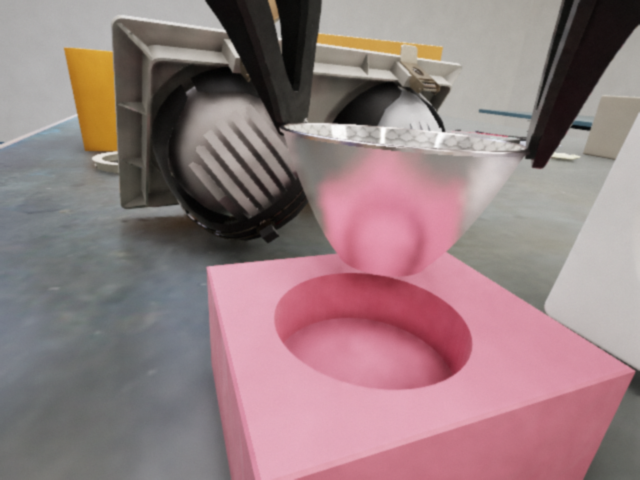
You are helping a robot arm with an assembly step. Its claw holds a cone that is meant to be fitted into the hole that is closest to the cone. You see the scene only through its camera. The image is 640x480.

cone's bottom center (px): (381, 257)
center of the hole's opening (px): (370, 317)
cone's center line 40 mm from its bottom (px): (398, 137)
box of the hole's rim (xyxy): [274, 273, 471, 389]
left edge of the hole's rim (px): (278, 301)
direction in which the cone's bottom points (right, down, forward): [-0.07, 0.94, 0.35]
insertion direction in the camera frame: [-0.07, 0.92, 0.38]
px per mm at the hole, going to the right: 3.6
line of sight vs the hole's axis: 57 degrees
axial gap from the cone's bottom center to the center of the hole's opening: 6 mm
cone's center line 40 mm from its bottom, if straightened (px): (398, 138)
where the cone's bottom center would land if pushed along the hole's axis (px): (379, 272)
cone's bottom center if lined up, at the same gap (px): (373, 299)
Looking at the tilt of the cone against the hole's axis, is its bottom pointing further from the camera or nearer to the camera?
nearer
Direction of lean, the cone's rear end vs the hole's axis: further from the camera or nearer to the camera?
further
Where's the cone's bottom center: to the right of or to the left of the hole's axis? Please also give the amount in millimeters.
right, 1 mm
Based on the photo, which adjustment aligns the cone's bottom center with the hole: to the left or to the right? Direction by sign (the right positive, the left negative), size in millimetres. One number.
-1
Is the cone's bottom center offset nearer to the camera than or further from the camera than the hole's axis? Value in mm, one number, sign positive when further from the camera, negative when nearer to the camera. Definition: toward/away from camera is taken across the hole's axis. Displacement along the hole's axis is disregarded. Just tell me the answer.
29
